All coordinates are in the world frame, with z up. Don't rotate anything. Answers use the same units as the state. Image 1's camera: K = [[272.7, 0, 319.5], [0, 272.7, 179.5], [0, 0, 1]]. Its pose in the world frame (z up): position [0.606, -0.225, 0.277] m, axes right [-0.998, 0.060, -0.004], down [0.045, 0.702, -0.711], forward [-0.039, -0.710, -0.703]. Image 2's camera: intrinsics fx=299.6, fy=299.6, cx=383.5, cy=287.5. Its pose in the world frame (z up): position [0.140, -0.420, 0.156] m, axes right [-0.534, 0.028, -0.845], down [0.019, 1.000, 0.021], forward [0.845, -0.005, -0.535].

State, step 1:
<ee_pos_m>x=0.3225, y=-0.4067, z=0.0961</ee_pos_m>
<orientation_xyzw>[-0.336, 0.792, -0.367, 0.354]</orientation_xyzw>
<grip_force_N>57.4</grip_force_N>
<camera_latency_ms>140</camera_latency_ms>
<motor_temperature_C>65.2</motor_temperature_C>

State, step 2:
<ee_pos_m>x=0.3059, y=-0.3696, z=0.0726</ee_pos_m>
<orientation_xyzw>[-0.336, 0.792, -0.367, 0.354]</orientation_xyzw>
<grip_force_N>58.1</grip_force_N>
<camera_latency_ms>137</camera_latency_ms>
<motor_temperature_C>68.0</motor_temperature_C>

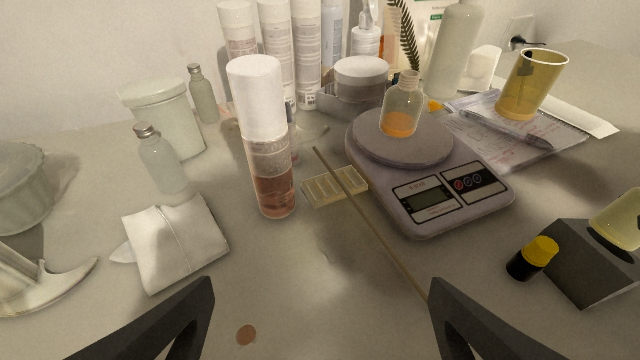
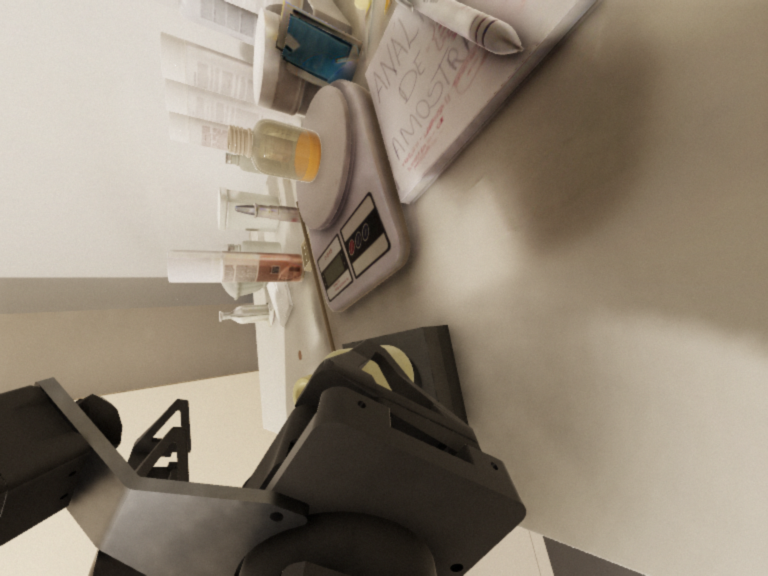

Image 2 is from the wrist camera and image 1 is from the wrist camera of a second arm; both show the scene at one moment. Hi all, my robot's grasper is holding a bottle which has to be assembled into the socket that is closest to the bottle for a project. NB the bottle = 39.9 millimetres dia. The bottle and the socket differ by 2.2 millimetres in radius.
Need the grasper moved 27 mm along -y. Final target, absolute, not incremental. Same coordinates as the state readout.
x=0.3059, y=-0.3966, z=0.0726

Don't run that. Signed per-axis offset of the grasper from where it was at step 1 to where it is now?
x=-0.0166, y=0.0371, z=-0.0235

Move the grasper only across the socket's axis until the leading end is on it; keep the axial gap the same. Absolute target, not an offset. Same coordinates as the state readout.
x=0.3054, y=-0.3629, z=0.0731
